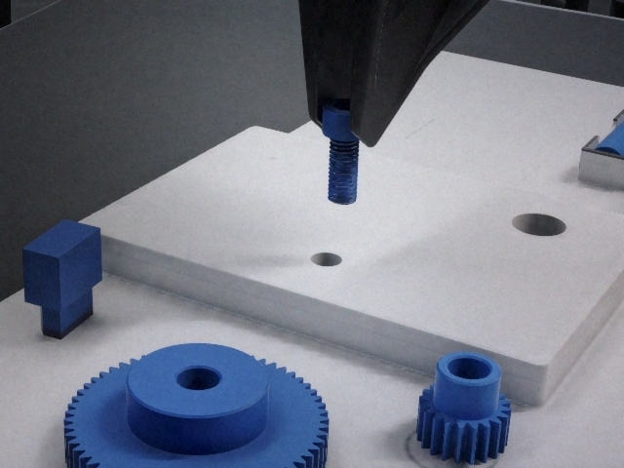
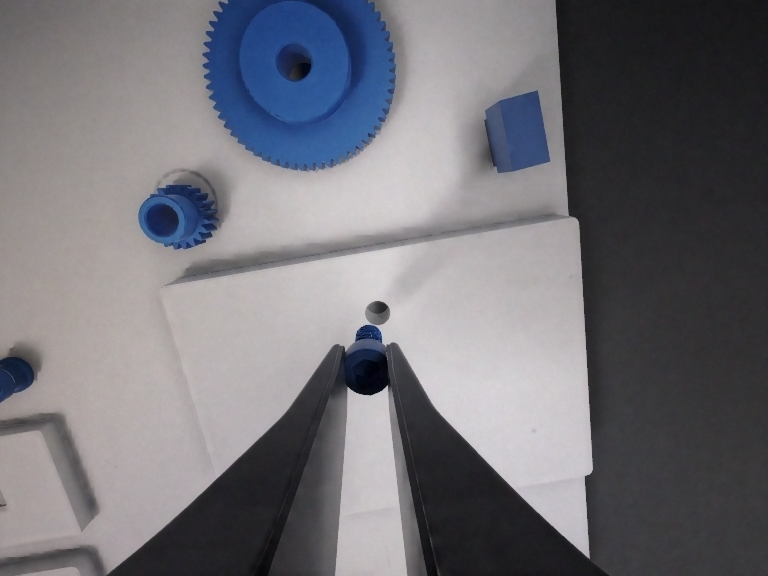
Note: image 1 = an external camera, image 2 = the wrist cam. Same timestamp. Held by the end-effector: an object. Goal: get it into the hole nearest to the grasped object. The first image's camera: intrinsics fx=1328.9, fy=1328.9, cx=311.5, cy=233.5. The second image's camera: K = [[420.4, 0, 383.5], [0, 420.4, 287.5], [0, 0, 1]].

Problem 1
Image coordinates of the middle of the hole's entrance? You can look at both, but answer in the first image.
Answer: (326, 259)
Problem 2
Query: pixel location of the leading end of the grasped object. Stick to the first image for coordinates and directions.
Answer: (342, 199)
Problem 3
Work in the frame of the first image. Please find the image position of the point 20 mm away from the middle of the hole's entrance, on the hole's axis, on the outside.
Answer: (329, 195)
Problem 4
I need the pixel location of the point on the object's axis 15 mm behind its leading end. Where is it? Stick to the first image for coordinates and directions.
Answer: (344, 150)
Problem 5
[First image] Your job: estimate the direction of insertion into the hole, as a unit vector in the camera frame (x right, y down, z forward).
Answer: [-0.04, 0.90, 0.42]
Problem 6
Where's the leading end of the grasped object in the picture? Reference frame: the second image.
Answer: (368, 336)
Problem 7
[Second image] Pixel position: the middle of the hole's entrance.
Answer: (377, 313)
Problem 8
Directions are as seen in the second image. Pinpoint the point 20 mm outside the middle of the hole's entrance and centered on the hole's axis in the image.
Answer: (378, 331)
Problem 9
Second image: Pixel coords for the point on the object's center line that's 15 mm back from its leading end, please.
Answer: (367, 353)
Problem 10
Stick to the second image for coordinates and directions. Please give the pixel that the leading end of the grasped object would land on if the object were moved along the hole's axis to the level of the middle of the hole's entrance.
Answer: (369, 318)
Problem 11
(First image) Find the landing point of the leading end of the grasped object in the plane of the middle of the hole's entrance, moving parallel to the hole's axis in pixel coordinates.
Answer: (338, 260)
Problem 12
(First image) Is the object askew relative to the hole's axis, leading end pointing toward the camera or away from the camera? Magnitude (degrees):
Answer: 1° away
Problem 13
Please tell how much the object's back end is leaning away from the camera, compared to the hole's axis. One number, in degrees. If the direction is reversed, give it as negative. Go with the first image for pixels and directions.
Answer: -1
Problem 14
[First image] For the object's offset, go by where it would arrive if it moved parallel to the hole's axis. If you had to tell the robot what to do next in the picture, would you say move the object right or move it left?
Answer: I'd say move it left.
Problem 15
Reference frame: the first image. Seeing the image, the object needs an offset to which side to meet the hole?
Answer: The left
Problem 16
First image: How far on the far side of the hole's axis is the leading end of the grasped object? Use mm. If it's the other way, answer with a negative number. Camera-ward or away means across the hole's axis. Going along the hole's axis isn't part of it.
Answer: -0.3
